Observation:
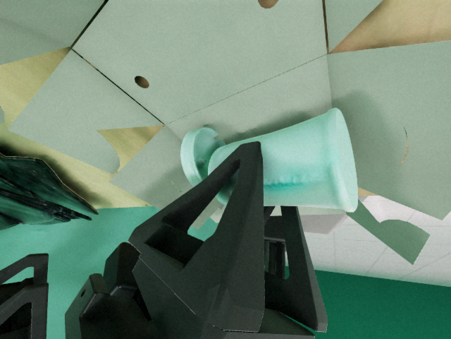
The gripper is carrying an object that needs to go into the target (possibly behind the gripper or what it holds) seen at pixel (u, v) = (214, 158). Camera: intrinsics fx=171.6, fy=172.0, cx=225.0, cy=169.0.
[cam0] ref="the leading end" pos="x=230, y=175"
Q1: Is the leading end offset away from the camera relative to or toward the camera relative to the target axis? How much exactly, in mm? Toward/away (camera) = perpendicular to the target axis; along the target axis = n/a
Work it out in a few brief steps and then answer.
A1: Leading end at x=230, y=175, target at x=214, y=158
Gap along the axis ≈ 9.8 mm
Pushed straight in, it lands at x=219, y=177
Its miss has a component of 1.7 px away from the camera
Scale that way ≈ 0.67 px/mm
Offset = 1.7 / 0.67 = 2.5 mm
So: Away, 2.5 mm
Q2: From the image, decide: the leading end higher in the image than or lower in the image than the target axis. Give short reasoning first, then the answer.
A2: Leading end at x=230, y=175, target at x=214, y=158
Gap along the axis ≈ 9.8 mm
Pushed straight in, it lands at x=219, y=177
Its miss has a component of 19.6 px down in the image
Scale that way ≈ 1.25 px/mm
Offset = 19.6 / 1.25 = 15.7 mm
So: Lower
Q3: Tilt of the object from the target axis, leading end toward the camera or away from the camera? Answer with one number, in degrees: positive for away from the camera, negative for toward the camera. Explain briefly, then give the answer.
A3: If it were straight, the object would be seen about 61° from end-on
It's seen about 49° from end-on
Its back end leans 61 - 49 = 12° toward the camera, so its leading end points away from the camera
So: 12
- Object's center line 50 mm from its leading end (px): x=294, y=166
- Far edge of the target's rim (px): x=228, y=156
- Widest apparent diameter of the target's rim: 61 px
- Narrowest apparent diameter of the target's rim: 33 px
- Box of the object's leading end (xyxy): [207, 146, 248, 206]
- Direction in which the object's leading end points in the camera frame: [-0.73, 0.13, 0.67]
